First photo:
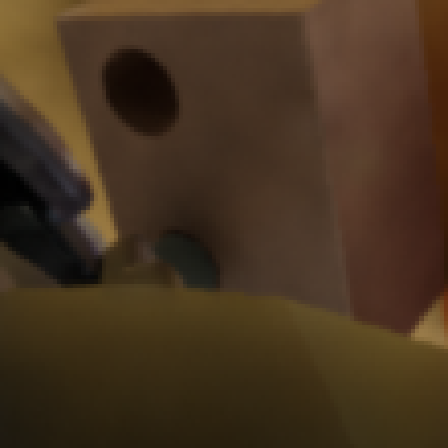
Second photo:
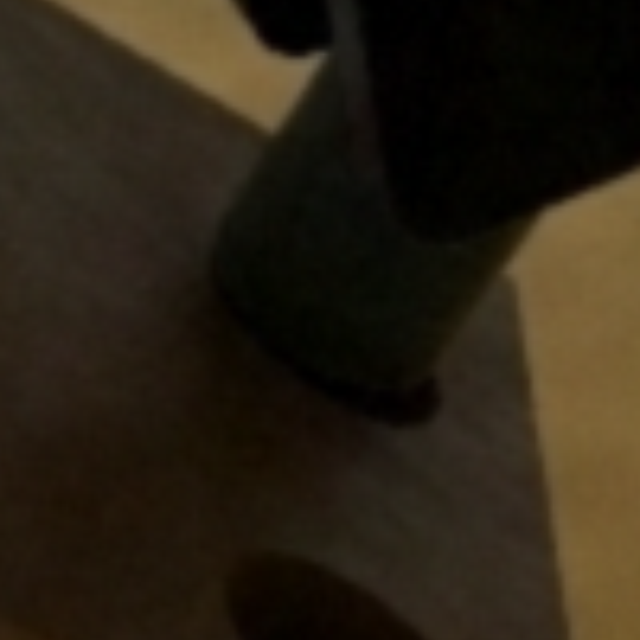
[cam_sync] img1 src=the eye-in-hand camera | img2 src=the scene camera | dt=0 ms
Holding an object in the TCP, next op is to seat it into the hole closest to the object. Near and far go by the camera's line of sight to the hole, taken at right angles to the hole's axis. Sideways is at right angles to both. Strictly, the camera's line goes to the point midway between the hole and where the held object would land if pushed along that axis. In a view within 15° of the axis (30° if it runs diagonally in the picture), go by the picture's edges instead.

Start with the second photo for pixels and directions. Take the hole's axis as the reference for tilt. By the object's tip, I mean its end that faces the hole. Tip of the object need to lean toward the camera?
Yes
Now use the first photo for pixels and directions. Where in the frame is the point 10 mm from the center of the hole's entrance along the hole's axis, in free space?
[154, 294]
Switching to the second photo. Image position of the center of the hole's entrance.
[325, 328]
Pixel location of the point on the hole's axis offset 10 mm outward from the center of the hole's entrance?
[419, 206]
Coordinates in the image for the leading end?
[316, 314]
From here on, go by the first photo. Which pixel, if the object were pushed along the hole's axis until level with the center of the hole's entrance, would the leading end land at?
[188, 264]
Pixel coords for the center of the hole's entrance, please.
[184, 267]
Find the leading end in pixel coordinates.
[186, 266]
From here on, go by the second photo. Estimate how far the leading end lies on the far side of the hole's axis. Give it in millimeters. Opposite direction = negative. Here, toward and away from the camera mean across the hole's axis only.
-1.3
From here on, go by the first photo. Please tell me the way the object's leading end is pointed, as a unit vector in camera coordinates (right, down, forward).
[0.56, -0.54, 0.63]
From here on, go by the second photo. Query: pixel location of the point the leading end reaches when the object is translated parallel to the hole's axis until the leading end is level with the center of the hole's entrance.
[307, 325]
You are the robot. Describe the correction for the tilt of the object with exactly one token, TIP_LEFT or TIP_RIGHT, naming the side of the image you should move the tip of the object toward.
TIP_LEFT
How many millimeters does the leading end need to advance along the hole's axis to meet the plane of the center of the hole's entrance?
0.9 mm
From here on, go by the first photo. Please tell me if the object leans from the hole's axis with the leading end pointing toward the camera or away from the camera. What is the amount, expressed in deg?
Away, 5.0 deg
